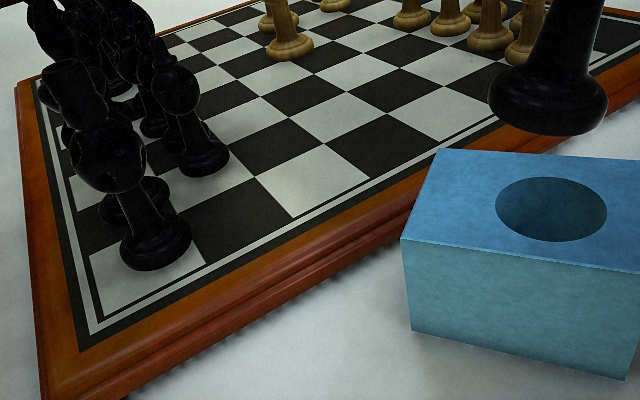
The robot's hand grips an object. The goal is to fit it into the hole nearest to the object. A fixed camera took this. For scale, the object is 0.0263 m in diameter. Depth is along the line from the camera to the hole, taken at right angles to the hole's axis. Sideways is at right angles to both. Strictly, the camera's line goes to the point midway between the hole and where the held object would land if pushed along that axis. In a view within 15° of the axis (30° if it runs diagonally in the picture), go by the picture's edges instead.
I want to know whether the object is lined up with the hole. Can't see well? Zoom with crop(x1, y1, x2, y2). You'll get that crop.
crop(270, 0, 640, 370)
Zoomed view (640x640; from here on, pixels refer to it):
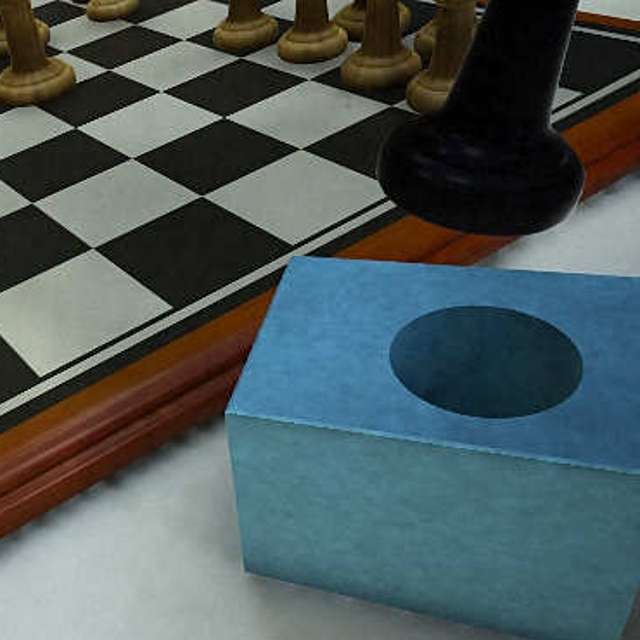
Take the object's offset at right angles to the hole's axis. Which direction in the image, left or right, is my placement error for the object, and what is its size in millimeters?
Left, 4.2 mm
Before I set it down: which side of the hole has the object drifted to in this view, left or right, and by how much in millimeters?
Left, 4.2 millimeters
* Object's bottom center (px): x=470, y=190
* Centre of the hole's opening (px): x=482, y=357
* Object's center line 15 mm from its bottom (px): x=504, y=85
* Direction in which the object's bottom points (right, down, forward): [0.00, 0.77, 0.64]
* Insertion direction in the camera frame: [0.19, 0.78, 0.60]
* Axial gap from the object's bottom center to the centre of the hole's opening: 31.0 mm
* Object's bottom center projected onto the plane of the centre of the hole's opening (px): x=453, y=359
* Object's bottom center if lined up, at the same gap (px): x=503, y=185
